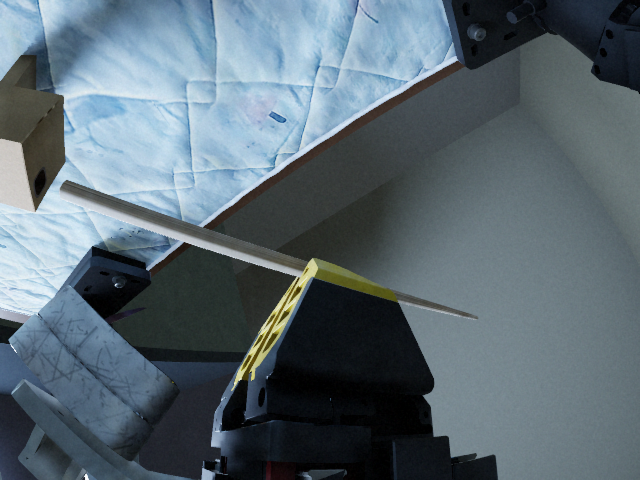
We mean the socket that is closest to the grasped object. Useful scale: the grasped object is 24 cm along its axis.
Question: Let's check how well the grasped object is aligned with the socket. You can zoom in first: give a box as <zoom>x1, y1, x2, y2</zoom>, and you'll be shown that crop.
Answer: <zoom>20, 120, 140, 240</zoom>
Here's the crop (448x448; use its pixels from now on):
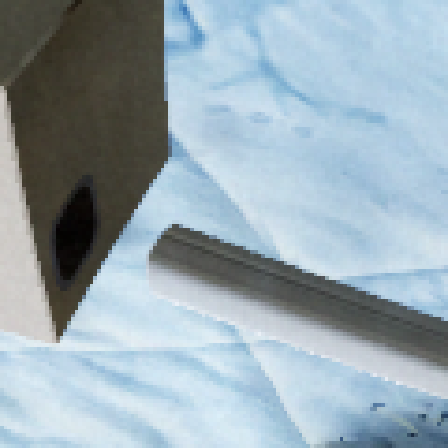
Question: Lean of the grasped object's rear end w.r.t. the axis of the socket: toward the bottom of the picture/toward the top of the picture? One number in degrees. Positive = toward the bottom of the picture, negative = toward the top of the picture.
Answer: 5
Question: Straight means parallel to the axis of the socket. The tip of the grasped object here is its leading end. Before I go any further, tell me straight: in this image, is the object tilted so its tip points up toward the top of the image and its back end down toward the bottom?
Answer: Yes
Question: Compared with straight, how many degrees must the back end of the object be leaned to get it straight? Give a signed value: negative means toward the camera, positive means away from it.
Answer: +3°
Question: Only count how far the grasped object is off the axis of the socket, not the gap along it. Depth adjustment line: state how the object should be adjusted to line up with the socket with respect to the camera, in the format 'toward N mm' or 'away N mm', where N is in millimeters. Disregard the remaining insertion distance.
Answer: away 4.4 mm
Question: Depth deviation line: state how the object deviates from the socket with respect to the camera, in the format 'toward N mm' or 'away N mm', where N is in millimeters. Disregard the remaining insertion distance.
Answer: toward 4.4 mm
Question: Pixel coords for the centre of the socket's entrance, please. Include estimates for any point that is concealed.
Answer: (75, 233)
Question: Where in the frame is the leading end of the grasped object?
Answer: (159, 257)
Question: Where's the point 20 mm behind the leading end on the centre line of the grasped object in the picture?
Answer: (303, 309)
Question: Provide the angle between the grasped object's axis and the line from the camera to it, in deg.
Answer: 65
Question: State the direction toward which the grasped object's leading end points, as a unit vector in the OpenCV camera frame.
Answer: [-0.88, -0.30, -0.37]
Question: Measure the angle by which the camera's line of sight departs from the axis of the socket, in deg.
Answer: 64
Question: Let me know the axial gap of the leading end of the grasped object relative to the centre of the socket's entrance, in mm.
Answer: 14.3
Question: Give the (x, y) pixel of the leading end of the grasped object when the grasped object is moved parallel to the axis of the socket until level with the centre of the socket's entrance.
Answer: (60, 232)
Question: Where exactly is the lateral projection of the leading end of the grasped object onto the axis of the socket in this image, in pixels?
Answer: (172, 257)
